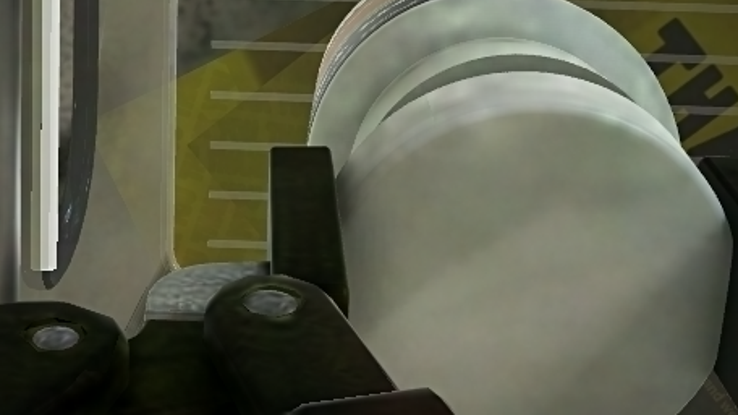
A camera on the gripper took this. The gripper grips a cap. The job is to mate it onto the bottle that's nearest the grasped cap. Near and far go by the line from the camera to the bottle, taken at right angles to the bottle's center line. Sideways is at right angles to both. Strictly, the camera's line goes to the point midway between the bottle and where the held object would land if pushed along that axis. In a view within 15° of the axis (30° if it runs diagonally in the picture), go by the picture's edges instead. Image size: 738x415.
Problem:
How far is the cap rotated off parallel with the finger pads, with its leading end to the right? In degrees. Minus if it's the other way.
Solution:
+1
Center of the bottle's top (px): (514, 219)

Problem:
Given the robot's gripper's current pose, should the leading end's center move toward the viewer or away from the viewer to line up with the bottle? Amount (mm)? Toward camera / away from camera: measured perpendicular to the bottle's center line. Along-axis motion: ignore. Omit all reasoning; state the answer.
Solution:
2.2 mm toward

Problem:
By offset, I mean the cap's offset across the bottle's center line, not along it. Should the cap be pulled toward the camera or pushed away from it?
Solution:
pulled
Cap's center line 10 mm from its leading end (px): (526, 298)
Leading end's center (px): (511, 257)
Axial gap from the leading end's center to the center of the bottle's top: 6.7 mm
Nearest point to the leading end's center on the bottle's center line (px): (520, 234)
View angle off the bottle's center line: 16 deg
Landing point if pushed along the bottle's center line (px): (505, 242)
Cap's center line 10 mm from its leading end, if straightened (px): (521, 283)

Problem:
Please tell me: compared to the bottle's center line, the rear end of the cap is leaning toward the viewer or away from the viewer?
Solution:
Away

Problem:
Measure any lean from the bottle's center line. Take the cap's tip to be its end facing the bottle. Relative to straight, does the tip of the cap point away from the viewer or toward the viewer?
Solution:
toward
